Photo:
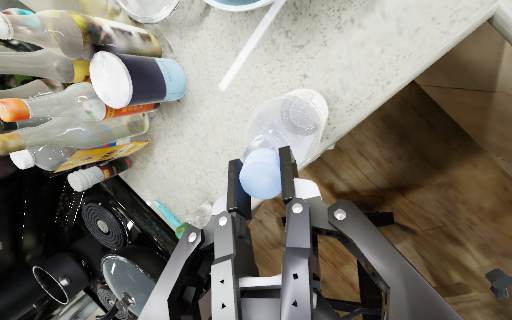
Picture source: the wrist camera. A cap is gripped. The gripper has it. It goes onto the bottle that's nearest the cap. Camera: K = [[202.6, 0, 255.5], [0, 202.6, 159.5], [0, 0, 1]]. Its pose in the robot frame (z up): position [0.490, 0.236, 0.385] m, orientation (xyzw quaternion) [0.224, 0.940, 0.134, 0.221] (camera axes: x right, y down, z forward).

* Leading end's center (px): (265, 167)
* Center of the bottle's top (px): (257, 159)
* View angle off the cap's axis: 27.7°
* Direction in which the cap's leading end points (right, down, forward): [0.16, -0.42, 0.90]
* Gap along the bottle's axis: 7.6 mm
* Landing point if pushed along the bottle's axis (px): (268, 163)
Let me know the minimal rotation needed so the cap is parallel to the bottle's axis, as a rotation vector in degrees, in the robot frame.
[8, 8, 0]
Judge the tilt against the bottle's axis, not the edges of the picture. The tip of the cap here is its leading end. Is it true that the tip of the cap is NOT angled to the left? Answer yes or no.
no
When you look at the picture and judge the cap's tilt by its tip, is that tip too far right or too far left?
The tip is too far left.
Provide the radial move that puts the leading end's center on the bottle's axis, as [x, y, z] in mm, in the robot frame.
[6.8, -6.4, 0.0]
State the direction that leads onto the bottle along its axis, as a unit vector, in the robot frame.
[0.00, 0.00, -1.00]
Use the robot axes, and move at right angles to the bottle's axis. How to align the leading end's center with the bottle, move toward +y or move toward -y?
-y
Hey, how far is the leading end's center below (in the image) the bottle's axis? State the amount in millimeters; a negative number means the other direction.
+2.0
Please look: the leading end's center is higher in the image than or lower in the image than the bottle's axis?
Lower
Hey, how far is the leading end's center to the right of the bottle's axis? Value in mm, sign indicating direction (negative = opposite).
+9.1
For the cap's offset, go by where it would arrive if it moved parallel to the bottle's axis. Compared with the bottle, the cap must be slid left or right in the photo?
Left
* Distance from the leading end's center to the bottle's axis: 9.3 mm
